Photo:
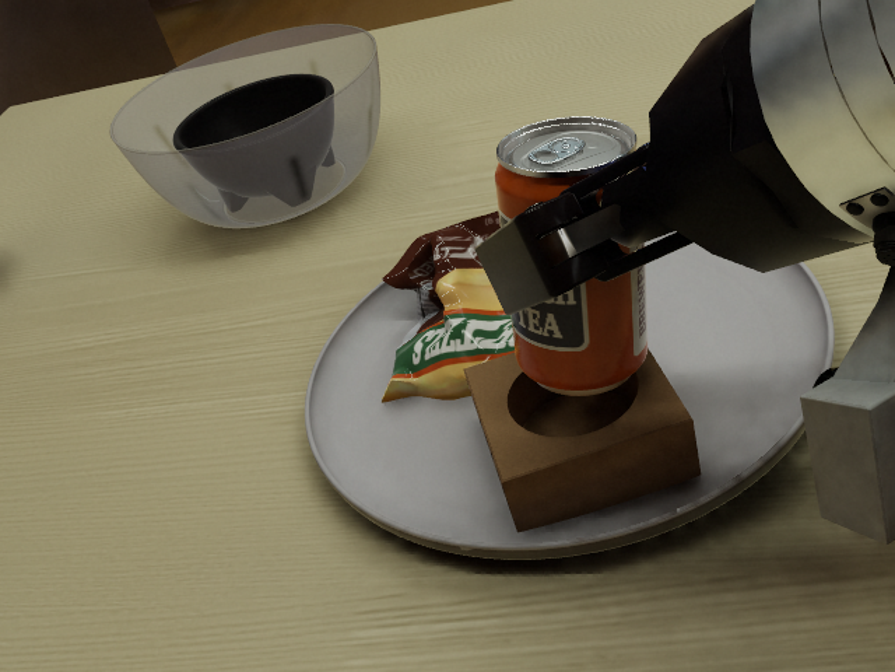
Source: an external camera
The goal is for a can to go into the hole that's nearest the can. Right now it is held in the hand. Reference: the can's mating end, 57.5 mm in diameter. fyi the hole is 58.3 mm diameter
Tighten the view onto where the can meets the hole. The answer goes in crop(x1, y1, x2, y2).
crop(395, 50, 895, 550)
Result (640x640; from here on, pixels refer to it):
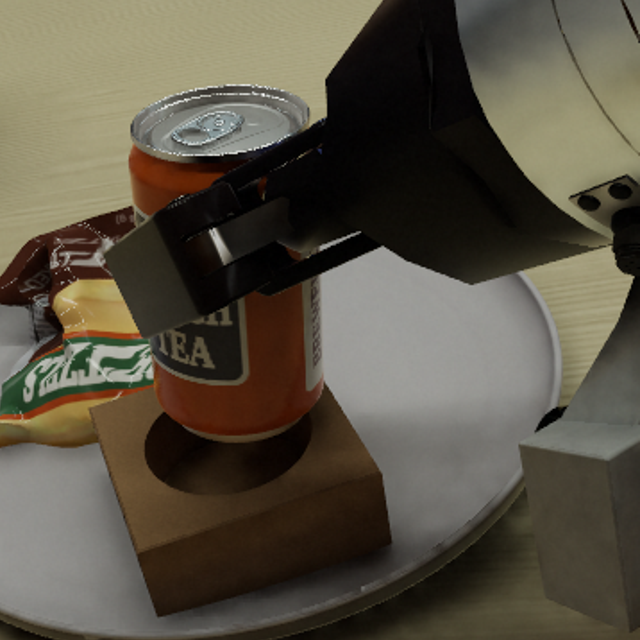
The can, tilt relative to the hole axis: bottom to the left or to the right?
Left
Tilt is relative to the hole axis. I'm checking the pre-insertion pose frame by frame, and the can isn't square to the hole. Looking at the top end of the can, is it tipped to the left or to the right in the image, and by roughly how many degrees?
To the right, about 7°
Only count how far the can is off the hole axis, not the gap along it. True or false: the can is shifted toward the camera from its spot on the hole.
False
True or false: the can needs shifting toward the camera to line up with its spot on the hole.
True
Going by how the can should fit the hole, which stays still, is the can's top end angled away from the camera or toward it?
The top end is angled 3 degrees away from the camera.
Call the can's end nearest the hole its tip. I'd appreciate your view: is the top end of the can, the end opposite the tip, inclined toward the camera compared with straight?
No
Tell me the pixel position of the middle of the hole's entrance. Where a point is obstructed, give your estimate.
(226, 436)
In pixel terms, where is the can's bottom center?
(240, 403)
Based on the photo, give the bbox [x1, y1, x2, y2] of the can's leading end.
[172, 365, 309, 444]
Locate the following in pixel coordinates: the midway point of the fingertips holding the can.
(205, 259)
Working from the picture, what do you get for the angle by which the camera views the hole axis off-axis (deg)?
50°
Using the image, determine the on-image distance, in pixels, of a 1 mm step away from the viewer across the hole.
1.9
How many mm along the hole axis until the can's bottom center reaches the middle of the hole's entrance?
6.2 mm
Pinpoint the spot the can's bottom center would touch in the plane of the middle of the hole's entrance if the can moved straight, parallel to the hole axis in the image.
(243, 417)
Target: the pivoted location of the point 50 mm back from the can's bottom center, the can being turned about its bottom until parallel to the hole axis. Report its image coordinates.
(213, 285)
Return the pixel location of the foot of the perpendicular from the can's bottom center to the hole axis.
(223, 422)
